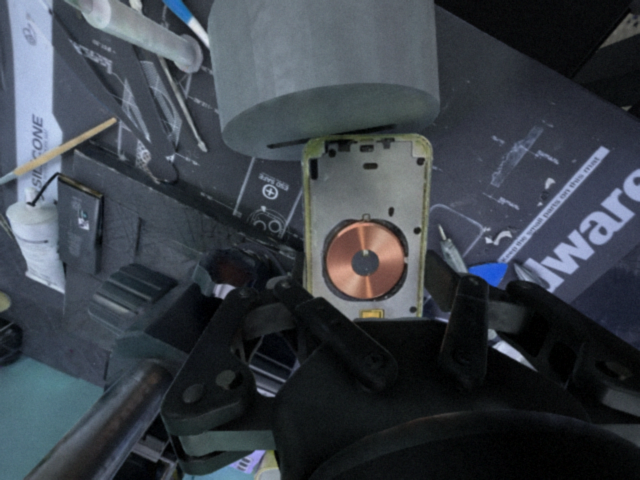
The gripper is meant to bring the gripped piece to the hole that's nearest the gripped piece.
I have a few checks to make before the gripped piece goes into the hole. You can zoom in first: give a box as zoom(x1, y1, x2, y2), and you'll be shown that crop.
zoom(240, 70, 580, 410)
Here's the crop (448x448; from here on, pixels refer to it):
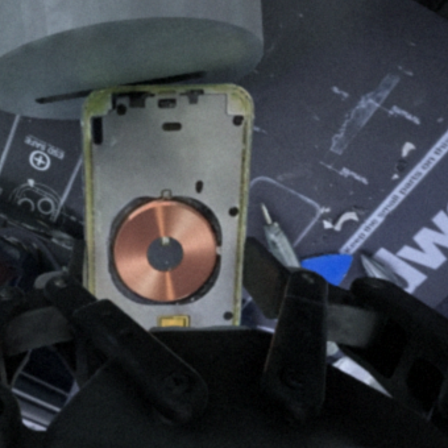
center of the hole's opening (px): x=117, y=88
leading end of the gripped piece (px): x=167, y=85
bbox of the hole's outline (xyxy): [32, 69, 208, 104]
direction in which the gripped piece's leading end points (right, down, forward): [-0.02, -0.98, -0.20]
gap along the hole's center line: 2.7 mm
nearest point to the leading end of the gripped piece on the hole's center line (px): x=117, y=94
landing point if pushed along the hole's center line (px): x=166, y=78

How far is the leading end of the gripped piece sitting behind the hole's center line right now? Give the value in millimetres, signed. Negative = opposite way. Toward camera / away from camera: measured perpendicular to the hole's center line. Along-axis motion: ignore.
-2.8

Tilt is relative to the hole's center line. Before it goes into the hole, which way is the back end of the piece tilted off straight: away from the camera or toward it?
The back end is tilted 5° away from the camera.

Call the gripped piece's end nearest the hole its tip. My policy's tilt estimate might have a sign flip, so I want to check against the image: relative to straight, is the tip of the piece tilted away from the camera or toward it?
The tip is tilted toward the camera.

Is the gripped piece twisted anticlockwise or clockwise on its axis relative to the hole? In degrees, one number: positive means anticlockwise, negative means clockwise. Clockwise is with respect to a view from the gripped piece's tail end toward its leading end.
-9

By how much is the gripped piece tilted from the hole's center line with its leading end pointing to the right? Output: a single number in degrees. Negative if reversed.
+6
